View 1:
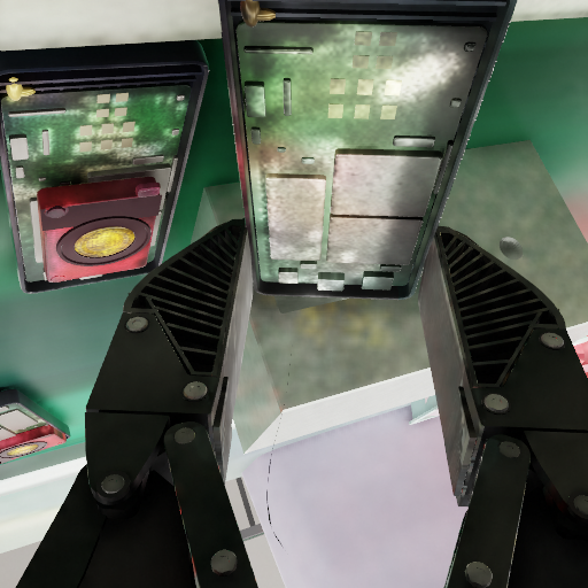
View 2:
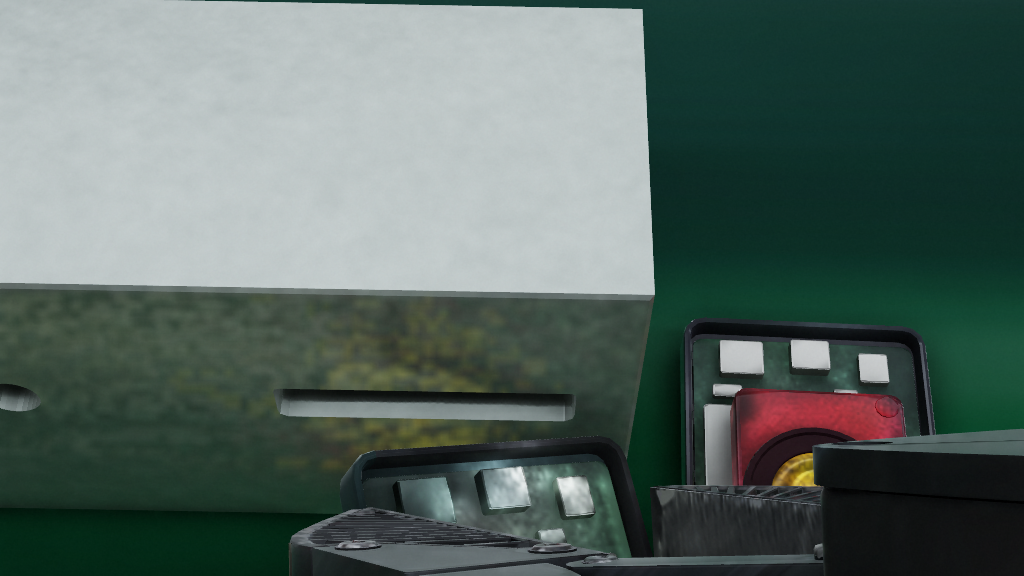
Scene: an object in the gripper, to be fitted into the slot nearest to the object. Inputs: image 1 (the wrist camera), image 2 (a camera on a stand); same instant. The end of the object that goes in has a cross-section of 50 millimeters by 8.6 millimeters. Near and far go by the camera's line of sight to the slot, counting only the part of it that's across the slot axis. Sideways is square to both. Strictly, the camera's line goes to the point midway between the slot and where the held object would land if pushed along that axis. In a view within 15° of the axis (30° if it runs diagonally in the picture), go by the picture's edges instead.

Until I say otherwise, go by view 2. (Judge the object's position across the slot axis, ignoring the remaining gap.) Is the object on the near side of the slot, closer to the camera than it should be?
Yes

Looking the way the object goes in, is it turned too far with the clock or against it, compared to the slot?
With it

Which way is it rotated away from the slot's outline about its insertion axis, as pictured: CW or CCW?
CW

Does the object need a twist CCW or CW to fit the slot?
It needs a 22° twist CCW.

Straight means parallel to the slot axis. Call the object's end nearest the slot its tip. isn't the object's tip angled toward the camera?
yes

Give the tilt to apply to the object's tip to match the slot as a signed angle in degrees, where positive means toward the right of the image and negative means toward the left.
+14°

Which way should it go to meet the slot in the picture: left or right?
Left

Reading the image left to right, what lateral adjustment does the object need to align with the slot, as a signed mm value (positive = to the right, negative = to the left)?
-9.6 mm
